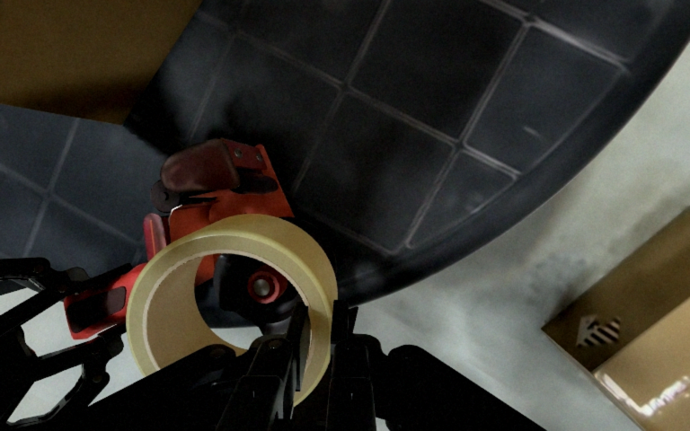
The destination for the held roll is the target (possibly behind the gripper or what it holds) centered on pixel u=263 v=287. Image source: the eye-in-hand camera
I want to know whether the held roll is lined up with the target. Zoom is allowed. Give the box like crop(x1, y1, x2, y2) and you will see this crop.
crop(180, 171, 440, 431)
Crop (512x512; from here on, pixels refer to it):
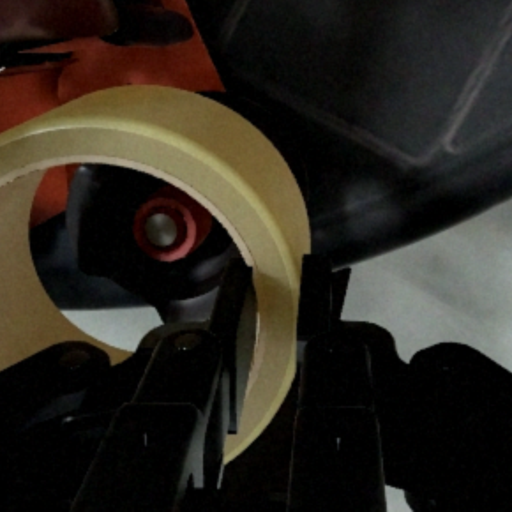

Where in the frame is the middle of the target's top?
(164, 229)

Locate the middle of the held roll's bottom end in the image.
(152, 240)

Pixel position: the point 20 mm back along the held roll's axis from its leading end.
(133, 267)

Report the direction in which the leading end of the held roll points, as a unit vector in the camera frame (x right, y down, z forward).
[0.01, -0.16, 0.99]

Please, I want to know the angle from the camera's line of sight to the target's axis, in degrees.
27°

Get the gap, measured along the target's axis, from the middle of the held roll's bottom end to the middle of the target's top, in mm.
13.7 mm

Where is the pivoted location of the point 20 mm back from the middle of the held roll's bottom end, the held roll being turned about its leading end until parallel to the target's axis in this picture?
(124, 263)

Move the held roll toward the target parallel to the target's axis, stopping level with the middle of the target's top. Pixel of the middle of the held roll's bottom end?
(168, 226)

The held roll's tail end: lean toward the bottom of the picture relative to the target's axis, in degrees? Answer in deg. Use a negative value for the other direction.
4

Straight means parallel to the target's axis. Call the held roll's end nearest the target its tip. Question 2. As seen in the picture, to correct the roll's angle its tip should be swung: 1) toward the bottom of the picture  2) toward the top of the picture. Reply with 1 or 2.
1

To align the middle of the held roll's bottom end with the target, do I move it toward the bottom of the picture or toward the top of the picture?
down

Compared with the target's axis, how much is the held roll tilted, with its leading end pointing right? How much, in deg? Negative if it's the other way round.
-7
